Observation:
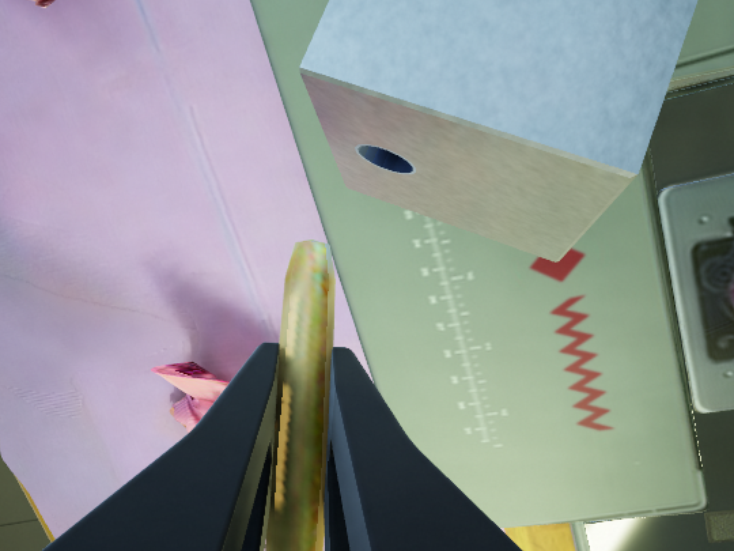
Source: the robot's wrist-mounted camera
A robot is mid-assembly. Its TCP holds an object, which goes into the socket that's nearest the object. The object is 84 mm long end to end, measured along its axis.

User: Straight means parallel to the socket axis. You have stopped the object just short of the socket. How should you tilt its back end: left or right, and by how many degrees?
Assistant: Left, 19.2°

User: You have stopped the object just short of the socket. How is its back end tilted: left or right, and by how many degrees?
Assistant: Right, 19.2°

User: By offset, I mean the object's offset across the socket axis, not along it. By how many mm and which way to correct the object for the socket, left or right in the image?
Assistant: 6 mm right
